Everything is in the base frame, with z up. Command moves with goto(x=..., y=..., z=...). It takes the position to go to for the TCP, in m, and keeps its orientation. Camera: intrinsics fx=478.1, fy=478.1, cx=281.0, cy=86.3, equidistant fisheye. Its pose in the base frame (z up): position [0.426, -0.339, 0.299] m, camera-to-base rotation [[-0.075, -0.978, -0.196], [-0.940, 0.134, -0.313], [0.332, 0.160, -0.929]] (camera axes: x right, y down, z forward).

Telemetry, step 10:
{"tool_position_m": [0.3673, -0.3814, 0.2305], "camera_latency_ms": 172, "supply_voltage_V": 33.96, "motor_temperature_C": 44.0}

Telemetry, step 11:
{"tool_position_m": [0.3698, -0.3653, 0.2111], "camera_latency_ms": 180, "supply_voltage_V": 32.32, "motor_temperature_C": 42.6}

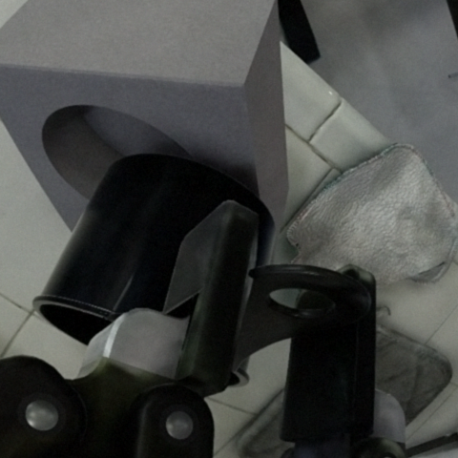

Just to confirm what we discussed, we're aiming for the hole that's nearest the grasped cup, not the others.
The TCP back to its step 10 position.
goto(x=0.3673, y=-0.3814, z=0.2305)
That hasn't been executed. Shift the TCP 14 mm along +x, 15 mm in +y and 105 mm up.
goto(x=0.3838, y=-0.3503, z=0.3161)
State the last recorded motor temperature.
42.6 C
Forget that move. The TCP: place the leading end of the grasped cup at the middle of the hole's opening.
goto(x=0.3842, y=-0.3416, z=0.1997)
